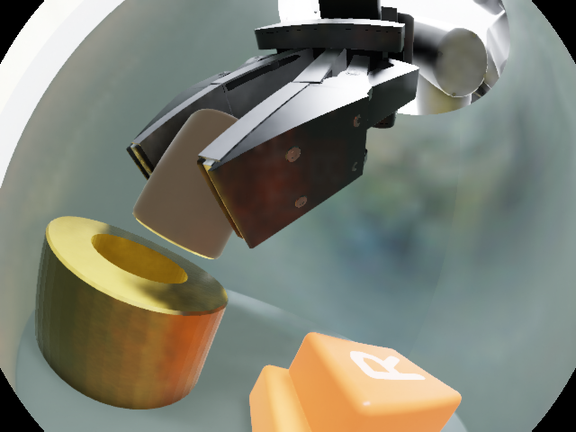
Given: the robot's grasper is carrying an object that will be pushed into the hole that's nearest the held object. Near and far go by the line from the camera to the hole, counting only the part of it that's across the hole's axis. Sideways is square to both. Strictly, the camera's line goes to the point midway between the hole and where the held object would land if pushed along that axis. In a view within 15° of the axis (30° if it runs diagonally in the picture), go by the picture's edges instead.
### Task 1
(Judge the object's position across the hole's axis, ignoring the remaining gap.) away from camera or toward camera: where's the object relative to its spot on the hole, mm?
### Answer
away from camera, 2.0 mm

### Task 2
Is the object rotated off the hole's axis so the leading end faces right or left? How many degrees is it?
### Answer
4° left

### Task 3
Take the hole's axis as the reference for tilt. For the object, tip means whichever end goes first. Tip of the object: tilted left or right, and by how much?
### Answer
Left by 4°

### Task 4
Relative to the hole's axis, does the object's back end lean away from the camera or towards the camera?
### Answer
away
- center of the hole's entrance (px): (139, 257)
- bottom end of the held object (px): (174, 238)
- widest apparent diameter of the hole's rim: 104 px
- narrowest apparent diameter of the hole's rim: 31 px
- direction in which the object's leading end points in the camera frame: [-0.42, 0.88, -0.22]
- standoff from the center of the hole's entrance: 8.2 mm
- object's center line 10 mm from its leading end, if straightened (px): (188, 205)
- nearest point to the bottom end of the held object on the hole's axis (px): (150, 228)
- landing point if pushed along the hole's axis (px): (163, 265)
